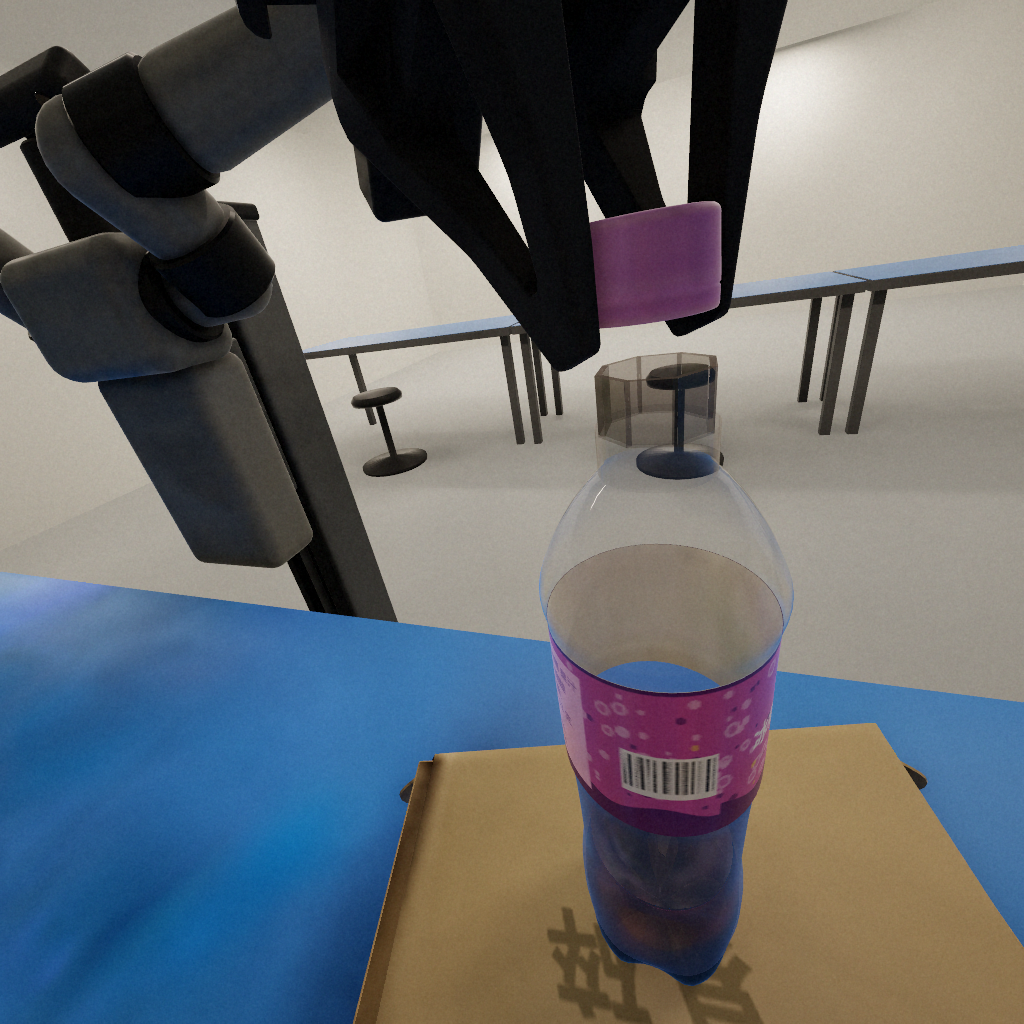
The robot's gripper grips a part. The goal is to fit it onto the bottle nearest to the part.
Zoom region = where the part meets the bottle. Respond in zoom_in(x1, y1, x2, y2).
zoom_in(540, 180, 790, 430)
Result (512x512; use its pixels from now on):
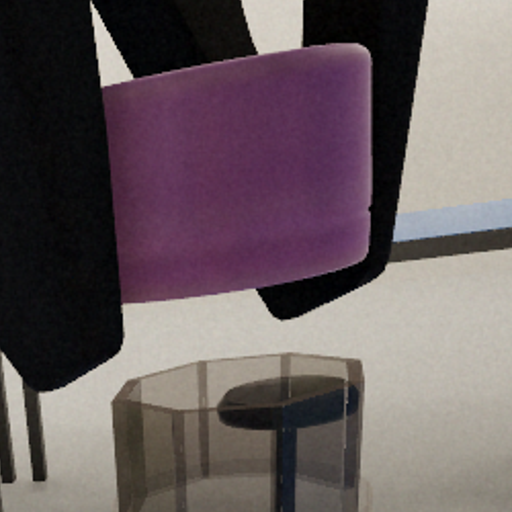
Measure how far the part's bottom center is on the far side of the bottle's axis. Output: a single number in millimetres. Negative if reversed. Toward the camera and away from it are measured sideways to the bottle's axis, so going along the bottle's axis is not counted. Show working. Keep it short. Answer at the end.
Bottom at [201, 276], bottle at [236, 380]
Gap along the axis ≈ 9.5 mm
Pushed straight on, it lands at [203, 375]
Its miss has a component of 8.9 px away from the camera
Scale that way ≈ 2.14 px/mm
Offset = 8.9 / 2.14 = 4.2 mm
Answer: 4.2
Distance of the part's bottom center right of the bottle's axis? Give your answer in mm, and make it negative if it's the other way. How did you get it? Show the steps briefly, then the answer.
Bottom at [201, 276], bottle at [236, 380]
Gap along the axis ≈ 9.5 mm
Pushed straight on, it lands at [203, 375]
Its miss has a component of 32.3 px left
Scale that way ≈ 10.32 px/mm
Offset = 32.3 / 10.32 = 3.1 mm
Answer: -3.1
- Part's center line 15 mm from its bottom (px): [197, 101]
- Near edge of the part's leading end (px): [199, 298]
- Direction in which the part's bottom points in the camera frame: [0.15, 0.87, 0.46]
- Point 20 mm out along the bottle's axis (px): [234, 152]
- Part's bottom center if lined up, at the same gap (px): [235, 277]
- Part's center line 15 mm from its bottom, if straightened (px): [197, 101]
